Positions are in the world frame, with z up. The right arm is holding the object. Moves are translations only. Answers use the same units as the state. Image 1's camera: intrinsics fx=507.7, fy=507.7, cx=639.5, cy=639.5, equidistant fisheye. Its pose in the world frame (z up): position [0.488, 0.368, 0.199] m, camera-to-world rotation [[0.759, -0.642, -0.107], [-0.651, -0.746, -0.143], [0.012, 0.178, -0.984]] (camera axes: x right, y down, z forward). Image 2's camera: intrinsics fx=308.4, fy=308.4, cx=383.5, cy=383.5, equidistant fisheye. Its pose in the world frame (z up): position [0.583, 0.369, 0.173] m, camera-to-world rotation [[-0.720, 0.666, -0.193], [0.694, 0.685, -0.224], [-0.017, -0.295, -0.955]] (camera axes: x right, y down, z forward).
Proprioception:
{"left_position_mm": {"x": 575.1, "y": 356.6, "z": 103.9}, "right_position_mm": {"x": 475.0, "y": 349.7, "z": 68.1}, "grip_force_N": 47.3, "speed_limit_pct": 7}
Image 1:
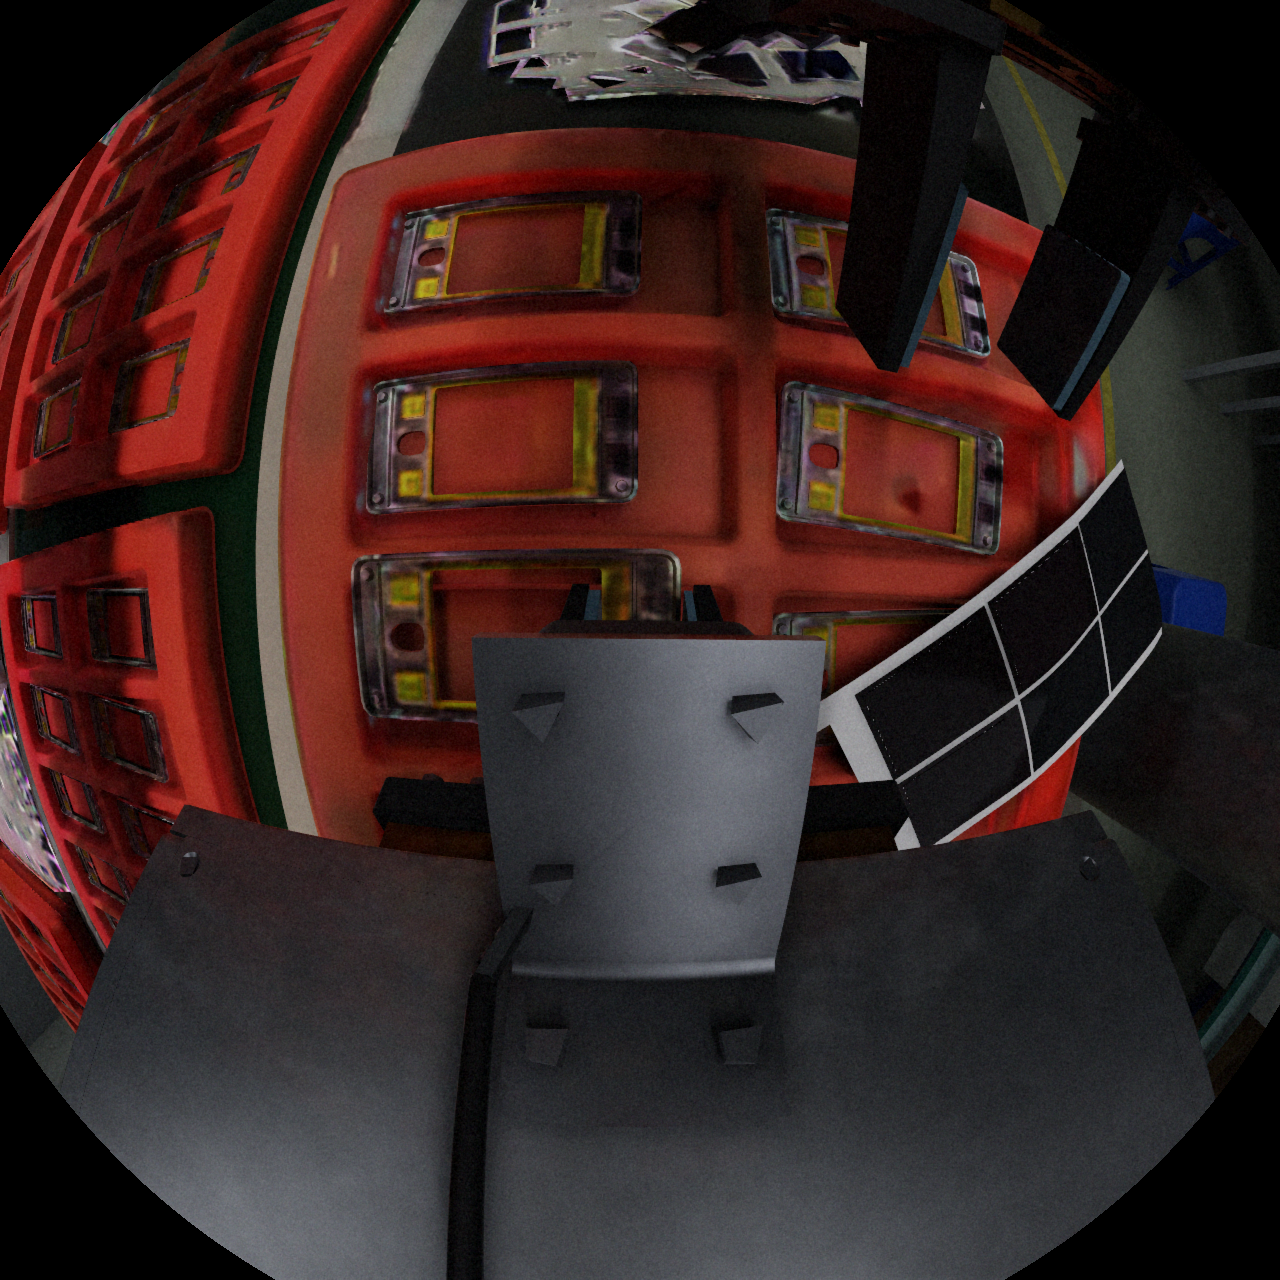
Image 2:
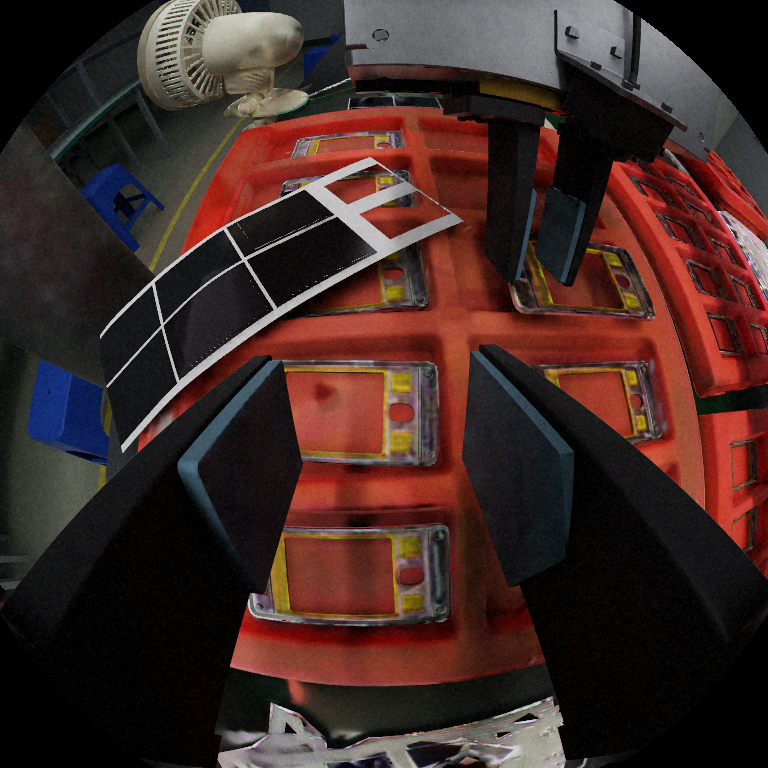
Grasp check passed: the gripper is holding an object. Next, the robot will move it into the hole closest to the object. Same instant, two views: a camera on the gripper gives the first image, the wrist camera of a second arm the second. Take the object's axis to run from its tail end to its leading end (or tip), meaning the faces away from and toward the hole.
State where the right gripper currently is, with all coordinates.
{"x": 475.0, "y": 349.7, "z": 68.1}
